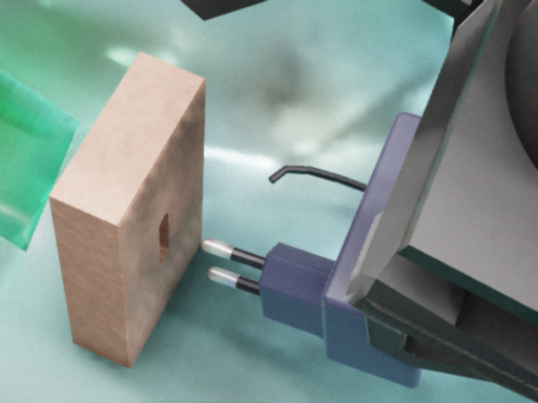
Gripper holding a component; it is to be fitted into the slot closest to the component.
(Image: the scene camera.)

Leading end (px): (205, 257)
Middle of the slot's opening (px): (164, 238)
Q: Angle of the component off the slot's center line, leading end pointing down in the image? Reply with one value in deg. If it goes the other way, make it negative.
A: +4
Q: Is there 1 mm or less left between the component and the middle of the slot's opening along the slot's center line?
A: No
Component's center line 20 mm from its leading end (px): (273, 280)
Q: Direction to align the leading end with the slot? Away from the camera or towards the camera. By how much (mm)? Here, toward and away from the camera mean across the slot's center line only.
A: 4.6 mm towards
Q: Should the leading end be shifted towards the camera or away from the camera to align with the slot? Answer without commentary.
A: Towards
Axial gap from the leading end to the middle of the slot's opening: 11.5 mm
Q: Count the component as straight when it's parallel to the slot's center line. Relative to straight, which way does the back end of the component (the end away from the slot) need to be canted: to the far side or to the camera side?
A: Far side
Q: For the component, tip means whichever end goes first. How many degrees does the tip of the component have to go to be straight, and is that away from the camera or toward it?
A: 3°, toward the camera
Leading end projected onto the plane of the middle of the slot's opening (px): (167, 240)
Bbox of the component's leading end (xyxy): [199, 236, 210, 277]
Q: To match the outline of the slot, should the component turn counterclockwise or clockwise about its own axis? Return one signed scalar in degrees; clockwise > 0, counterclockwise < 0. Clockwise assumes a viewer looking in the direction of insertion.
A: +5
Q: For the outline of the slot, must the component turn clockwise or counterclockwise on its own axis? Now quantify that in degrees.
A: 5 degrees clockwise
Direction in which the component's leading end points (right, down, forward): [-0.93, -0.31, 0.21]
